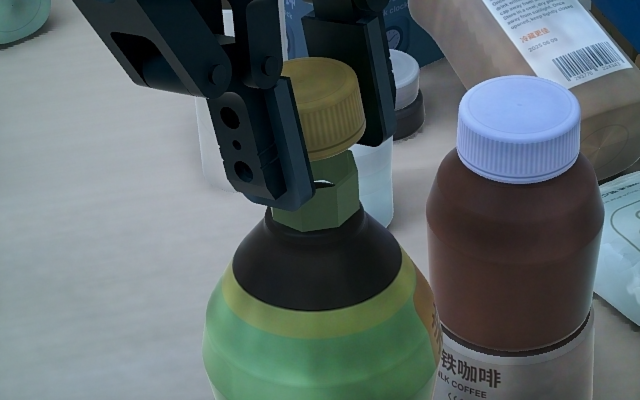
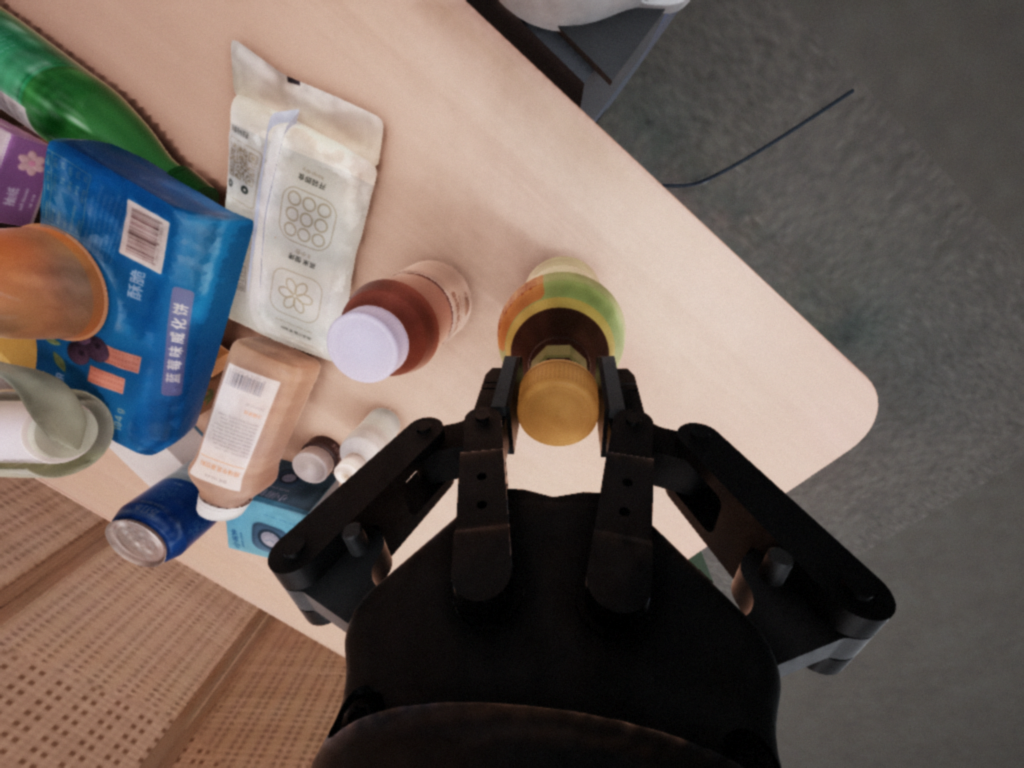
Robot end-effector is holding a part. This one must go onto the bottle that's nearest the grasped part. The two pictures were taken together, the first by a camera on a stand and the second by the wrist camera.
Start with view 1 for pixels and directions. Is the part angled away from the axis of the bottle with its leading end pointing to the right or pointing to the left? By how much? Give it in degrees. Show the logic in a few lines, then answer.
Leading end at (308, 134)
10 mm back along its center line: (304, 102)
If it were straight, that would be at (307, 103)
The difference has a component of 2.9 px to the left
At about 3.69 px/mm, that's 2.9 / 3.69 = 0.8 mm
Its rear end leans asin(0.8 / 10) = 5° that way, so its leading end points to the right
=> right, 5°

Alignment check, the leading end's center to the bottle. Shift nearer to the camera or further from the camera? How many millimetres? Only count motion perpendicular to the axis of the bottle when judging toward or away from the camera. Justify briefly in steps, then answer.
View 1: leading end at (308, 134), bottle at (311, 166)
View 2: leading end at (558, 392), bottle at (558, 381)
Let g be the gap along the axis, d the offset away from view 1's camera, and s the offset to the right in view 1
s ≈ -0.3 mm
In view 1 it looks 8.9 mm out along the axis: 0.82 g + 0.57 d = 8.9
In view 2 it looks 0.0 mm across the axis (right is positive): -0.75 d - 0.66 s = 0.0
Solving: g = 10.7 mm, d = 0.3 mm
=> nearer, 0.3 mm

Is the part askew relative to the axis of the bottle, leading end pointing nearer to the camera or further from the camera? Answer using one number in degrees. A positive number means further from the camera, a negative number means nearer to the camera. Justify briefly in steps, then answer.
Leading end at (308, 134)
10 mm back along its center line: (304, 102)
If it were straight, that would be at (307, 103)
The difference has a component of 1.4 px further from the camera
At about 1.99 px/mm, that's 1.4 / 1.99 = 0.7 mm
Its rear end leans asin(0.7 / 10) = 4° that way, so its leading end points nearer to the camera
=> -4
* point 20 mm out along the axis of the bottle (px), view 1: (308, 106)
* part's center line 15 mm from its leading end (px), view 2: (557, 413)
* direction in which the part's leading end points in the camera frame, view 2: [0.12, -0.50, 0.86]
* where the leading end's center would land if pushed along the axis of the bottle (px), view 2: (558, 382)
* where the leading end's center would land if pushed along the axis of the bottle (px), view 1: (310, 165)

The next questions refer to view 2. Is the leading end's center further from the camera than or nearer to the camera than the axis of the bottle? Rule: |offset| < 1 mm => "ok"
ok

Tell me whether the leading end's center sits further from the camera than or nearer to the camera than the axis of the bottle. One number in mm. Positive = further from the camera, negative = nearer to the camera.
0.3
